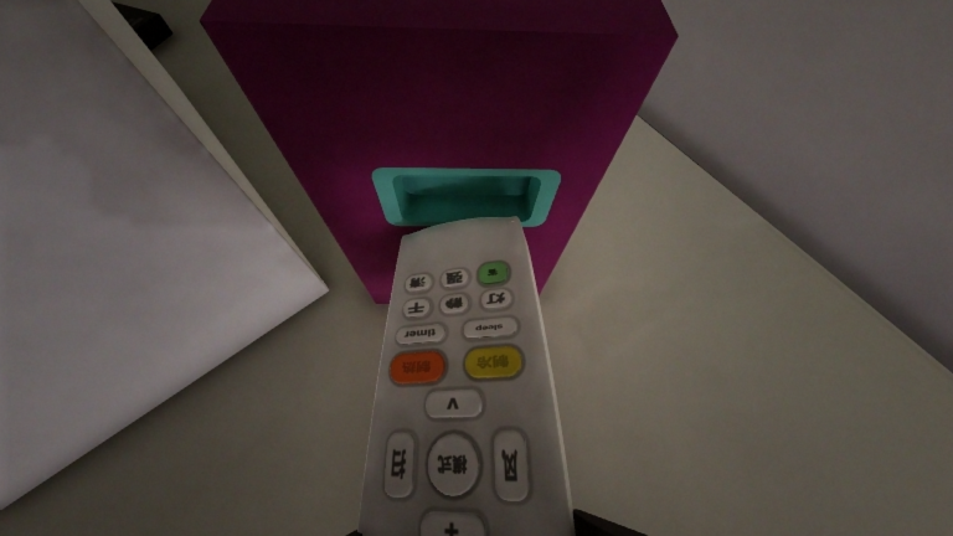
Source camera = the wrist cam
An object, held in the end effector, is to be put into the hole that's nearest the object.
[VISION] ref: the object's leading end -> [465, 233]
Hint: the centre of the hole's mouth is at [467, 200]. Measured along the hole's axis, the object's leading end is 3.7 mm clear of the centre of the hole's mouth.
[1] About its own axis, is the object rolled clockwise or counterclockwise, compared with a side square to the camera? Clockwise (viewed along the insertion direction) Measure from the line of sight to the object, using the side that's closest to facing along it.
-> counterclockwise
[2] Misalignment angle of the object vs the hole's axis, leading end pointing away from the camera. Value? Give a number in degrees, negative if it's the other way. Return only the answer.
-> -2
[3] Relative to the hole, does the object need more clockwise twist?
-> Yes.
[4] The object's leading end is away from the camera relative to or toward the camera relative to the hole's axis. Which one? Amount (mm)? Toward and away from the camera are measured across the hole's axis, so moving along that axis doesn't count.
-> away, 12.2 mm
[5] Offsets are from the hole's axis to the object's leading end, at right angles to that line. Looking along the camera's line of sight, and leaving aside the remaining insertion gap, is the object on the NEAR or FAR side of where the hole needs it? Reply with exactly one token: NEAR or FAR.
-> FAR
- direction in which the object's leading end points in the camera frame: [-0.02, -0.90, 0.43]
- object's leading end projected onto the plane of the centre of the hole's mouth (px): [465, 223]
